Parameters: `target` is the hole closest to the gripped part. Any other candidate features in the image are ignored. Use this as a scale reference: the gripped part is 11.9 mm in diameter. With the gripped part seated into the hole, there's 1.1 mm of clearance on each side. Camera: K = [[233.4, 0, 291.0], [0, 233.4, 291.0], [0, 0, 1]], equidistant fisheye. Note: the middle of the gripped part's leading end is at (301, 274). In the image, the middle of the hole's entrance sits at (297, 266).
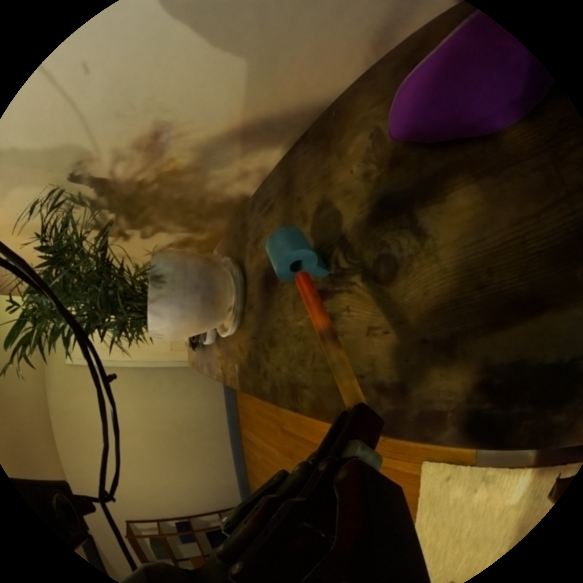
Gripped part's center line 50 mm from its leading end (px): (324, 327)
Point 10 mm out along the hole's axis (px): (301, 274)
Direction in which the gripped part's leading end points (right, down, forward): [-0.29, -0.76, 0.59]
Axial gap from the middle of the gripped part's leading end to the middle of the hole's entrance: 12.4 mm
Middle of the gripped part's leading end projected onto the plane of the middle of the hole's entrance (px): (296, 264)
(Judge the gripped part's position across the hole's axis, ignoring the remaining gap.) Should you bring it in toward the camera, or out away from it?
Out away from it
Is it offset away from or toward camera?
Toward
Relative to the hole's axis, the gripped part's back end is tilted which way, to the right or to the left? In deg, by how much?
Left, 2.2°
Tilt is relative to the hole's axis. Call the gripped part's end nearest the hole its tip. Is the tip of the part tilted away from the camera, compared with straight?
Yes
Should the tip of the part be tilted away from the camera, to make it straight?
No
